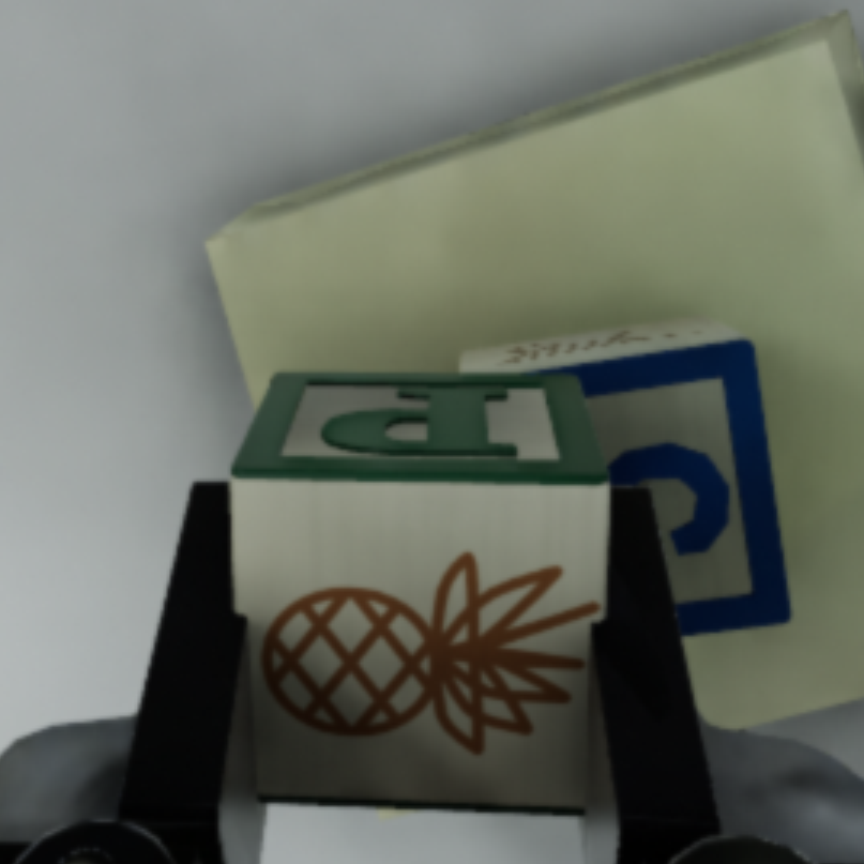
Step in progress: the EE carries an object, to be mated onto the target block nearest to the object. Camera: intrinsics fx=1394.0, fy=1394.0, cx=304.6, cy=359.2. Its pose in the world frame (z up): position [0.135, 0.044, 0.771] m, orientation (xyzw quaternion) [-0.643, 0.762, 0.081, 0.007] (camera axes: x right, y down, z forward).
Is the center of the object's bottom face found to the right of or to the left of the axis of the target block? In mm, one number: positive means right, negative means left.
-20.3

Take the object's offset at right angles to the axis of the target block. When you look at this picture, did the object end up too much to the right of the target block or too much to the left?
left

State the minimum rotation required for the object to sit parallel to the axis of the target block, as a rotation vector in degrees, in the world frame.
[1, 8, 0]

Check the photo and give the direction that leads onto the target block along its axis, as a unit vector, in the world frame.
[0.00, 0.00, -1.00]

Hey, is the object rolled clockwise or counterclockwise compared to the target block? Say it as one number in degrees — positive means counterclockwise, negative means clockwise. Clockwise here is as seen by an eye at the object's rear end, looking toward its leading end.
-10

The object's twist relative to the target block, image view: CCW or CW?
CW

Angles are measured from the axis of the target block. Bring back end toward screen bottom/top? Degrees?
Toward screen top, 8°

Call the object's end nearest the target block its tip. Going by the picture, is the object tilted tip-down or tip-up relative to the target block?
tip-up
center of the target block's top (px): (626, 502)
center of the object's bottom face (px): (423, 514)
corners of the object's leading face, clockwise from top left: (274, 370), (578, 373), (568, 653), (280, 645)
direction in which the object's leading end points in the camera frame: [0.10, -0.25, 0.96]
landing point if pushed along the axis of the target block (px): (425, 504)
